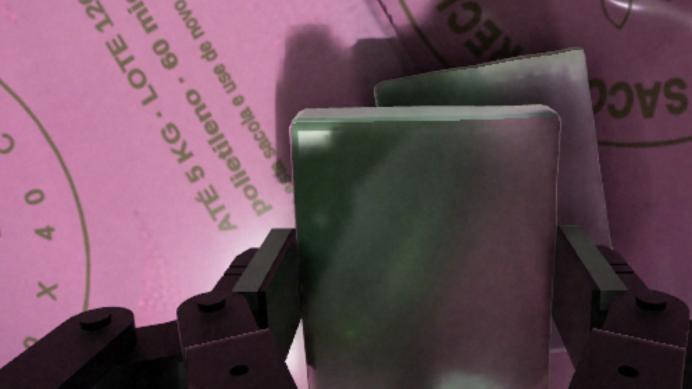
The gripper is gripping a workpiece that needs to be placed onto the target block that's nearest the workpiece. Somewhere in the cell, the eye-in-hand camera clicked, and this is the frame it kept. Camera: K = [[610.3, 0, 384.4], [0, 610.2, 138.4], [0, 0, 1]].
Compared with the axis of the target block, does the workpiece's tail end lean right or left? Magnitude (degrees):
0 degrees
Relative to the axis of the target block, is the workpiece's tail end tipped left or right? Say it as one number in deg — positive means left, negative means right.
0
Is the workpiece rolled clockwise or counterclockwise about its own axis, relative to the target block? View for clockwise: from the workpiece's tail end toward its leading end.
Clockwise
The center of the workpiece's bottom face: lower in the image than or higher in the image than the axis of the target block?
Lower
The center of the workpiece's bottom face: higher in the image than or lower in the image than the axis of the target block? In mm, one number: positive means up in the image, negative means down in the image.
-5.8
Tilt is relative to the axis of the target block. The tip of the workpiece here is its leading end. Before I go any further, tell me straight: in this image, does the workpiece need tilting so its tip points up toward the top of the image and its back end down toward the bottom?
No
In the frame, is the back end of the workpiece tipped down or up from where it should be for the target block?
down
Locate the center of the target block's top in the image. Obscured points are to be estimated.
[501, 215]
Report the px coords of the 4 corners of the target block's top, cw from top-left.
[371, 82], [586, 46], [627, 345], [421, 373]
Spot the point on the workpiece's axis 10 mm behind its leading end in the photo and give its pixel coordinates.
[425, 261]
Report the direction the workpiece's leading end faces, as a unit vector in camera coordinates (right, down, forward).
[0.05, -0.25, 0.97]
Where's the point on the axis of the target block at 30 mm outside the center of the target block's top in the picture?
[519, 245]
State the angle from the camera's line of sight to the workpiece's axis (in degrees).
24 degrees
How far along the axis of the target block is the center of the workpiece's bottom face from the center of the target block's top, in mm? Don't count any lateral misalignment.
Can't tell exactly when looking along the axis: about 3 to 21 mm. A side view would settle it.
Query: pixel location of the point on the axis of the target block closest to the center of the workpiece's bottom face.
[505, 222]
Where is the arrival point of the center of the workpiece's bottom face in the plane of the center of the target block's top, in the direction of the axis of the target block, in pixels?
[424, 235]
